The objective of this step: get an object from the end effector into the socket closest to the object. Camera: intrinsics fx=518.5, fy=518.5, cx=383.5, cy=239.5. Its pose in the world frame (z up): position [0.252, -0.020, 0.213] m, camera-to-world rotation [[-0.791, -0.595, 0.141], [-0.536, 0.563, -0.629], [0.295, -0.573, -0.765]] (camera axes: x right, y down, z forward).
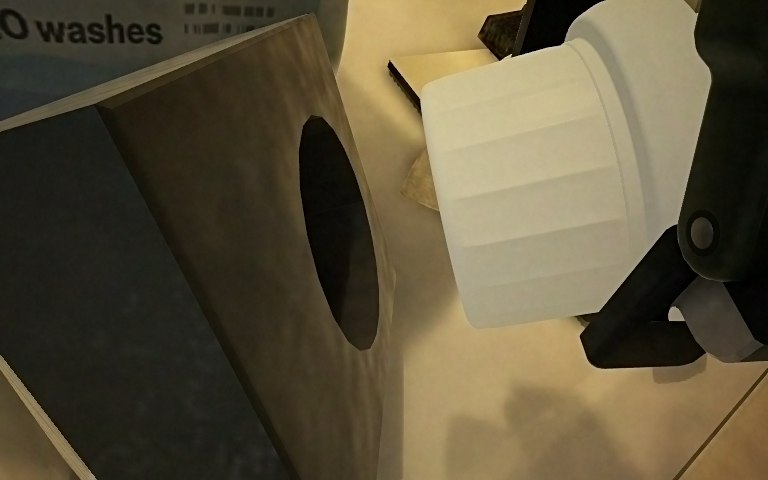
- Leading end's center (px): (446, 209)
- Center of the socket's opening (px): (346, 232)
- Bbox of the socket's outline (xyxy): [299, 115, 379, 350]
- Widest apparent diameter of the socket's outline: 241 px
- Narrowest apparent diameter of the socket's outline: 63 px
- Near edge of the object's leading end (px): (438, 210)
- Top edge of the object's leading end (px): (420, 89)
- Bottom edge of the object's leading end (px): (471, 326)
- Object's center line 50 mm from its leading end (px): (669, 160)
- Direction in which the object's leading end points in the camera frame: [-0.96, 0.20, 0.18]
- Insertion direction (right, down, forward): [-0.96, 0.20, 0.19]
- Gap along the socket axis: 2.63 cm
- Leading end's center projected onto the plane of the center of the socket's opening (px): (340, 232)
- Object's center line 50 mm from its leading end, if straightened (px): (670, 159)
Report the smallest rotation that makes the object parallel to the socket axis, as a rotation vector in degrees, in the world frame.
[0, 0, 0]
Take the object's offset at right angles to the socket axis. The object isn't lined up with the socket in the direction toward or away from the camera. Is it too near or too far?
Too near
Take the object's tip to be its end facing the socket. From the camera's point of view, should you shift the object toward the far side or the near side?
The far side
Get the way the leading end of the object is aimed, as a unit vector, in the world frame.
[0.67, 0.52, -0.53]
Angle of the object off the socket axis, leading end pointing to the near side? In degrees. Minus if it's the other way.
1
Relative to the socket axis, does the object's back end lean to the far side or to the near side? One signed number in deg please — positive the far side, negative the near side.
1
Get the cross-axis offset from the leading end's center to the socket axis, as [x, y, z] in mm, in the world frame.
[-0.1, -3.4, -3.3]
